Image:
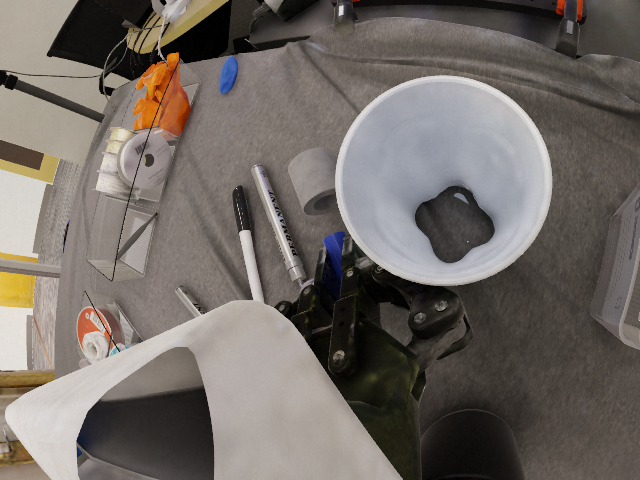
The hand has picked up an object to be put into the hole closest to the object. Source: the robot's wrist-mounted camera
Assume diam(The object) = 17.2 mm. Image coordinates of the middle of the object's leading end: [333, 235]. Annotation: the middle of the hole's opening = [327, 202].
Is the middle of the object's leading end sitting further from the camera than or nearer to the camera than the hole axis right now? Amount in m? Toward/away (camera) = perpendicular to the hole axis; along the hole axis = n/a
further, 0.0044 m

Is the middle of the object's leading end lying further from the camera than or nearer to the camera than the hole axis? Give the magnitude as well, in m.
further, 0.0044 m

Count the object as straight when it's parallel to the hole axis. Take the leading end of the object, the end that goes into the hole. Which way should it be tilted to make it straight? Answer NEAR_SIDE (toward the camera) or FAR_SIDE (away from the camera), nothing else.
FAR_SIDE

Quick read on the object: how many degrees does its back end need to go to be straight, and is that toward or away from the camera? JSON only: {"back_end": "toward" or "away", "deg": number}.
{"back_end": "toward", "deg": 6.3}

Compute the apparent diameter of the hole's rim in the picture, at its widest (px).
30 px

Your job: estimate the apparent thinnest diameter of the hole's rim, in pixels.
13 px

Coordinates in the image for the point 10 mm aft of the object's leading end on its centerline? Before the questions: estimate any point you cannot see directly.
[338, 248]

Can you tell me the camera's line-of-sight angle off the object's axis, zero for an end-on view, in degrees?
77.7°

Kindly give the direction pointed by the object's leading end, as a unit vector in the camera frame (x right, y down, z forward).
[-0.36, -0.91, 0.22]

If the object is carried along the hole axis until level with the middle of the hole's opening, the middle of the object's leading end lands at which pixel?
[321, 207]

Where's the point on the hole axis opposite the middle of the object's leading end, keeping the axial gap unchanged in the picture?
[339, 231]

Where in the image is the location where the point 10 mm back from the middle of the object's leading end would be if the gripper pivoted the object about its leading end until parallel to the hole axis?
[338, 248]
